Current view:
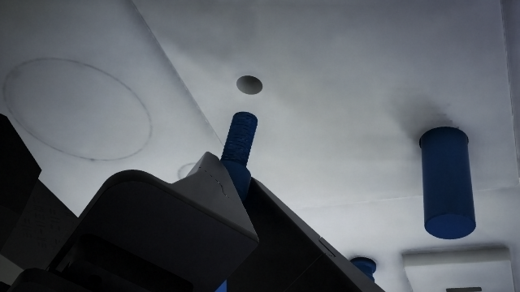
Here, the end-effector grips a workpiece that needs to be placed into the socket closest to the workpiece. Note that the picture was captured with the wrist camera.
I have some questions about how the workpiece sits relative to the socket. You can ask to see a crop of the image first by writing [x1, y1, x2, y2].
[150, 10, 340, 200]
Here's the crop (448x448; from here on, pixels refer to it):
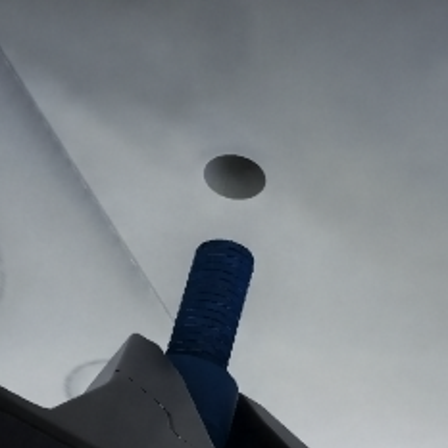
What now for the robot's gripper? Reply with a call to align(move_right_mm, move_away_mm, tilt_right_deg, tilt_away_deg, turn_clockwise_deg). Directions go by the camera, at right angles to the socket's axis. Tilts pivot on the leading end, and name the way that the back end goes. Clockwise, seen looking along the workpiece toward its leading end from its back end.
align(-1.0, 4.6, 3, -6, 0)
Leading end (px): (225, 257)
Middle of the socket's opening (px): (234, 178)
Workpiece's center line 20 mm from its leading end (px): (191, 379)
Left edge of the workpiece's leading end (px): (195, 249)
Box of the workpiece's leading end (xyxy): [195, 238, 255, 275]
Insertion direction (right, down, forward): [0.14, -0.77, 0.63]
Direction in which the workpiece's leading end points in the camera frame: [0.20, -0.81, 0.55]
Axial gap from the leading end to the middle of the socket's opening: 19.5 mm
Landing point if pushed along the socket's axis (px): (245, 157)
